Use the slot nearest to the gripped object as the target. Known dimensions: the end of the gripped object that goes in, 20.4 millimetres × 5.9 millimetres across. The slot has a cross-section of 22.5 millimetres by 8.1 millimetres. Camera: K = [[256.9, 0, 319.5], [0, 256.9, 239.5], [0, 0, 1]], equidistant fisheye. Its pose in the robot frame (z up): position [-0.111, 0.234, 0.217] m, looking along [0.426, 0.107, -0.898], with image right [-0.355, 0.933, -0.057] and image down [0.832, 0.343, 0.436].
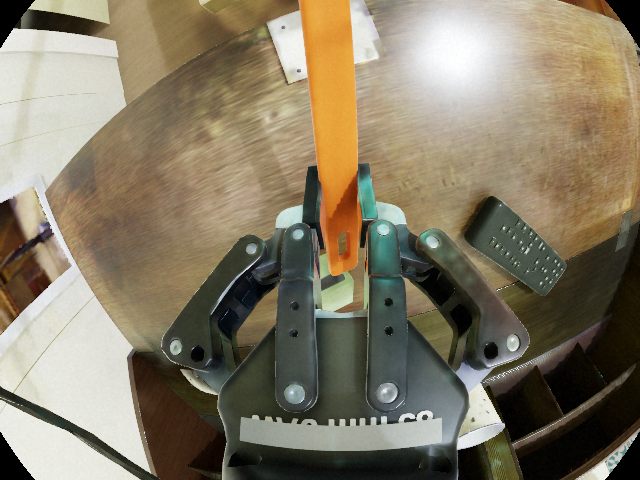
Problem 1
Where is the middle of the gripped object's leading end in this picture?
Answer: [343, 269]
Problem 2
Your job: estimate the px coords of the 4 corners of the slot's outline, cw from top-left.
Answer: [311, 284], [338, 271], [343, 279], [316, 292]
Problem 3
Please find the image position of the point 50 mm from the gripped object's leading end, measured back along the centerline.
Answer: [340, 217]
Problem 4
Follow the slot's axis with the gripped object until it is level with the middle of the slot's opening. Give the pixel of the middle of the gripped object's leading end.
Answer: [343, 280]
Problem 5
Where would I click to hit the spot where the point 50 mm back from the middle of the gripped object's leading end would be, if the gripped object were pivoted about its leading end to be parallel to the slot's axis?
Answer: [342, 226]
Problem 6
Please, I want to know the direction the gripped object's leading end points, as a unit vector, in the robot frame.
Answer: [0.83, 0.40, -0.39]
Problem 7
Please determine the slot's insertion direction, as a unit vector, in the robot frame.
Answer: [0.78, 0.36, -0.51]
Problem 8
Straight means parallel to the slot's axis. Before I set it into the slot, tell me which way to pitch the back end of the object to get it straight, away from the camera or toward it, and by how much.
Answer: Toward the camera by 8°
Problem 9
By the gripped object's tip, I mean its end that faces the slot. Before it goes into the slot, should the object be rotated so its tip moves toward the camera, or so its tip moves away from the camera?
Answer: It should be rotated so its tip moves away from the camera.
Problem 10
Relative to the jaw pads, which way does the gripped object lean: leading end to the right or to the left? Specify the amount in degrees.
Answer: 0 degrees
